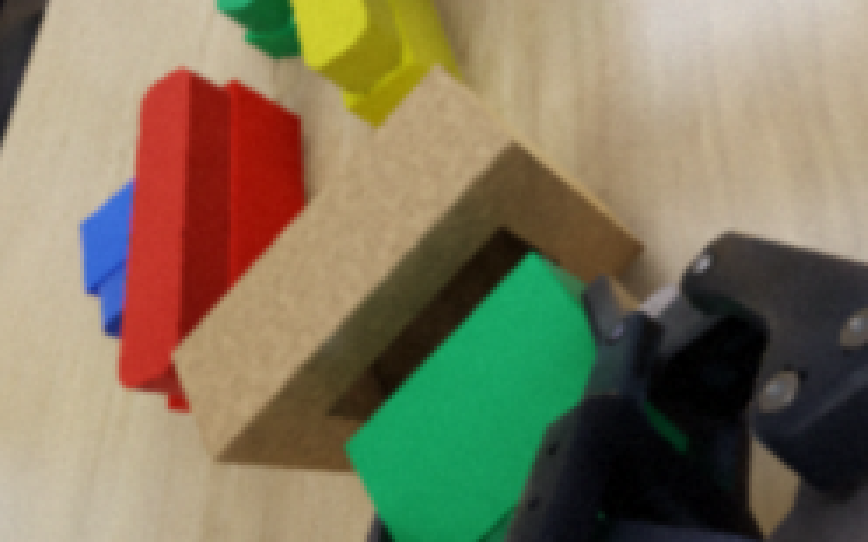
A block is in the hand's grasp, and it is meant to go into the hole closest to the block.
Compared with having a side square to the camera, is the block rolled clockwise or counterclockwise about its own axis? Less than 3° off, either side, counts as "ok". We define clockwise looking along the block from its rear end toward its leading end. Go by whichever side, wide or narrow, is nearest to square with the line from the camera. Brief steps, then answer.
Across its leading end, its midline runs from [384, 451] to [562, 268]
Square to the camera, that would run from [362, 443] to [574, 284]
So it's rolled about 19° counterclockwise
Final answer: counterclockwise

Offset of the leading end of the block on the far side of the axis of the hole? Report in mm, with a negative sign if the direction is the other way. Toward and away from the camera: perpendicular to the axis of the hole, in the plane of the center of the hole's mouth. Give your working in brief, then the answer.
Leading end at [472, 361], hole at [448, 334]
Gap along the axis ≈ 14.7 mm
Pushed straight in, it lands at [442, 319]
Its miss has a component of 16.0 px closer to the camera
Scale that way ≈ 2.04 px/mm
Offset = 16.0 / 2.04 = 7.8 mm
Final answer: -7.8

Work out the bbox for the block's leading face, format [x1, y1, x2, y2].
[342, 250, 587, 455]

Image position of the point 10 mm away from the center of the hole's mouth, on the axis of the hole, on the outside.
[468, 362]

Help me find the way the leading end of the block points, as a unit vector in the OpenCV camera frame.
[-0.55, -0.58, 0.60]

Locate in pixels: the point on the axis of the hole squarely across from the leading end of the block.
[477, 376]
